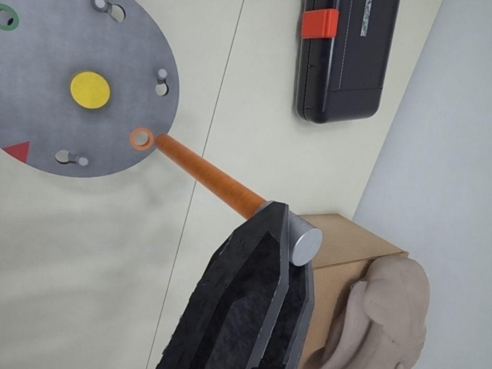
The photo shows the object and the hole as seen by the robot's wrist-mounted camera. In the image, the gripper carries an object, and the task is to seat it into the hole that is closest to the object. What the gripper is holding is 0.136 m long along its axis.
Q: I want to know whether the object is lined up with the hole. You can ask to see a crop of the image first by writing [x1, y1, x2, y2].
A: [120, 90, 220, 190]
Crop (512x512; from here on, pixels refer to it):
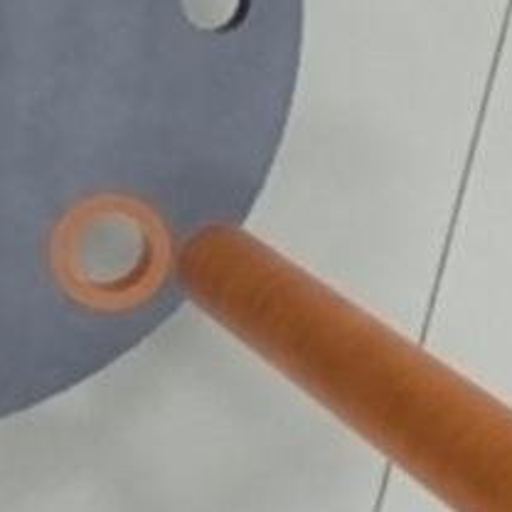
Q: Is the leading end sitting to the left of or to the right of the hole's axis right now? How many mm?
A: Right, 3.6 mm
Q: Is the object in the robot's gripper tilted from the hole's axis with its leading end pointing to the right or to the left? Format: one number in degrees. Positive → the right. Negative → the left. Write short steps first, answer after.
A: Leading end at (208, 259)
50 mm back along its center line: (388, 390)
If it were straight, that would be at (348, 370)
The difference has a component of 40.5 px to the right
At about 8.77 px/mm, that's 40.5 / 8.77 = 4.6 mm
Its tail end leans asin(4.6 / 50) = 5° that way, so its leading end points to the left
=> -5
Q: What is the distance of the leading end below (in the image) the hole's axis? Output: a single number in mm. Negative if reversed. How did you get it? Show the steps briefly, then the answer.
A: Leading end at (208, 259), hole at (111, 252)
Gap along the axis ≈ 41.8 mm
Pushed straight in, it lands at (127, 194)
Its miss has a component of 56.0 px toward the top of the picture
Scale that way ≈ 6.4 px/mm
Offset = 56.0 / 6.4 = 8.8 mm
=> -8.8
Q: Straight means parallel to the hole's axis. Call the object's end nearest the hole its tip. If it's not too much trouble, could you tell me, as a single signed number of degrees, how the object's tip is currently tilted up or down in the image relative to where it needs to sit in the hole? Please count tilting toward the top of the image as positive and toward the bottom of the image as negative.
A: +4°
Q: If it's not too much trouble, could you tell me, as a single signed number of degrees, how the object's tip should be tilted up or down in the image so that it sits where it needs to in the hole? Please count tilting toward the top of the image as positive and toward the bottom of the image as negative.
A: -4°
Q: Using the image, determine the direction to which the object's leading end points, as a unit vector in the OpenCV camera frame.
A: [-0.60, -0.39, 0.70]
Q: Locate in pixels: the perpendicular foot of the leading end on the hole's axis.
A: (189, 326)
